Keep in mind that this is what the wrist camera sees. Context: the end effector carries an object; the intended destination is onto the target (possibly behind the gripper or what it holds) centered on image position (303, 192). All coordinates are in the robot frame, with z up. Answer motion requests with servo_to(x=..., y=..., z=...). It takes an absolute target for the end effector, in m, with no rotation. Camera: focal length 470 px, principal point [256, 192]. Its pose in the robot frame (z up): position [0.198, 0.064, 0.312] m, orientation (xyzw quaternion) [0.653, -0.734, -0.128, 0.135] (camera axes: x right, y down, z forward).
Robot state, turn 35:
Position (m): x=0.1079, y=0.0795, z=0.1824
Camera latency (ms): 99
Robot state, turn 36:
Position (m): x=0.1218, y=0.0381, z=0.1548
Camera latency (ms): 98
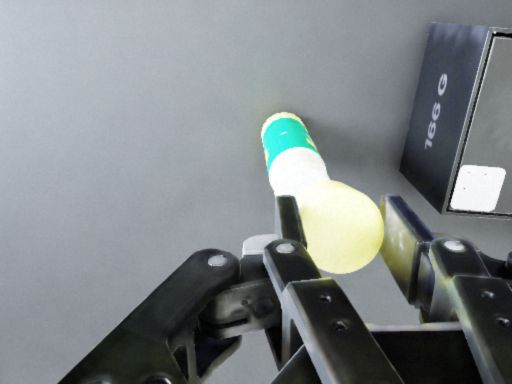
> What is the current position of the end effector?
x=0.1218, y=0.0381, z=0.1548
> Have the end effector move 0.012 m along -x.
servo_to(x=0.1098, y=0.0381, z=0.1548)
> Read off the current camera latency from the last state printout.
98 ms
